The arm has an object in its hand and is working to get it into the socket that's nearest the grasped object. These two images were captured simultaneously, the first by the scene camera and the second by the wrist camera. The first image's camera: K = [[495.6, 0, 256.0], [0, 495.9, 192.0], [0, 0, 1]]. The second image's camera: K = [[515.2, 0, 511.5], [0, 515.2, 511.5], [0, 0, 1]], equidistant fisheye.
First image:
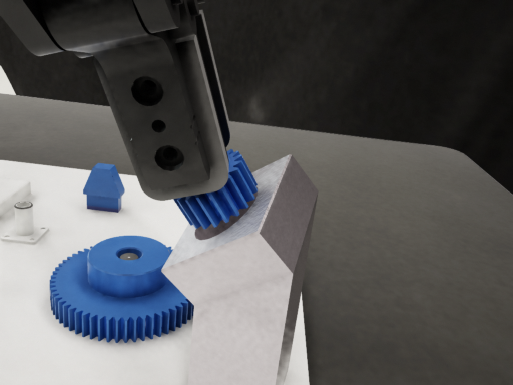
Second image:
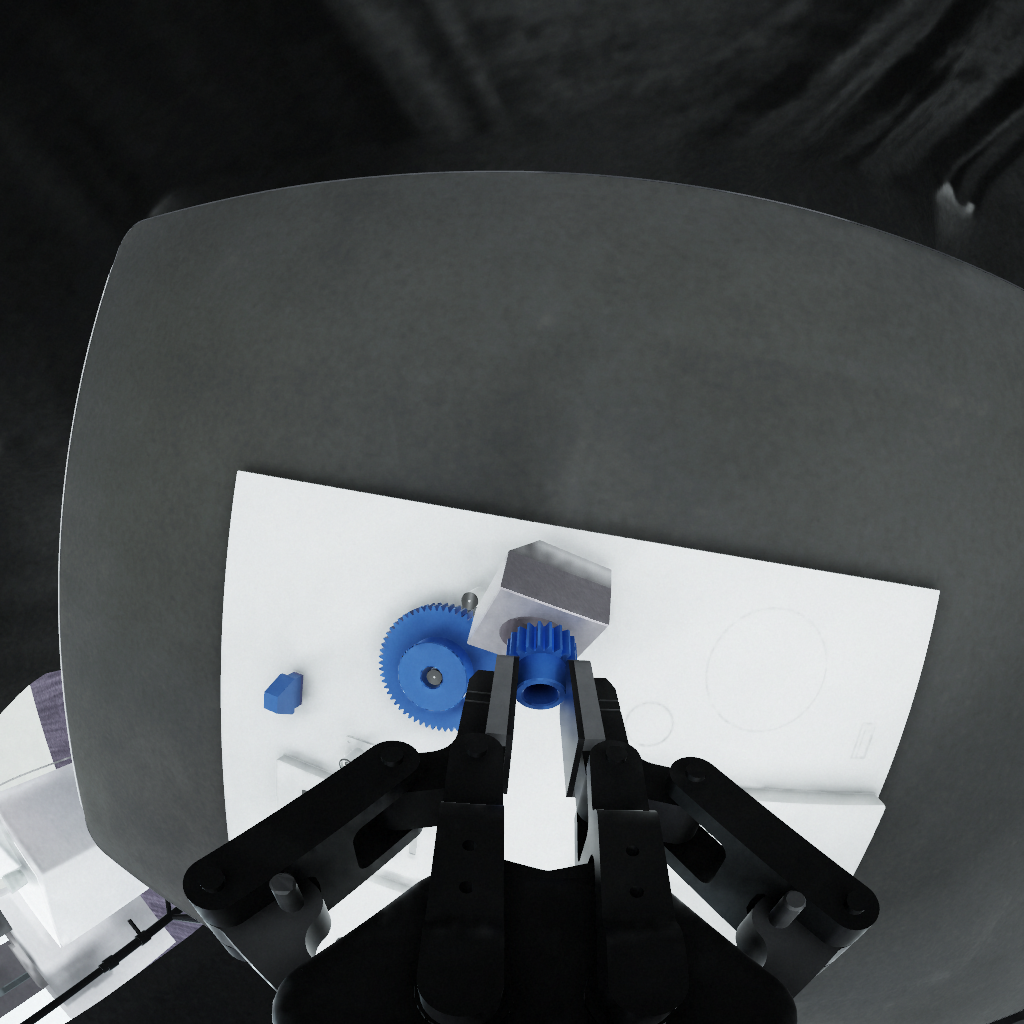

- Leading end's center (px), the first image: (222,202)
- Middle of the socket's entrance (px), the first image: (225,211)
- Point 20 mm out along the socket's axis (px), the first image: (182,160)
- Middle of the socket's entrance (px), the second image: (534,637)
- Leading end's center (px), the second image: (541,645)
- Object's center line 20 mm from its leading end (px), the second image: (540,694)
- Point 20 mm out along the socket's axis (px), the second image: (524,689)
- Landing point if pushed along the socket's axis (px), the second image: (543,635)
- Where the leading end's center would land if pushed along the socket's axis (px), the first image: (231,212)
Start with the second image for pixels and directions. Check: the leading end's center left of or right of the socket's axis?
Right
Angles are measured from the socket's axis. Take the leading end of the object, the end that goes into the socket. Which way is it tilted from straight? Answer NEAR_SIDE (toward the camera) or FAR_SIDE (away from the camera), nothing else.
FAR_SIDE
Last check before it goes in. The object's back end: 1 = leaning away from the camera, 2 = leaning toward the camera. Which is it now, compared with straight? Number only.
2
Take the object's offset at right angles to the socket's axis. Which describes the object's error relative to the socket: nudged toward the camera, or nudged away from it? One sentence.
It's nudged toward the camera.
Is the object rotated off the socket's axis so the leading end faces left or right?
Left
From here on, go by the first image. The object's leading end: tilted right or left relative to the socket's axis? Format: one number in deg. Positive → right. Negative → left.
-7
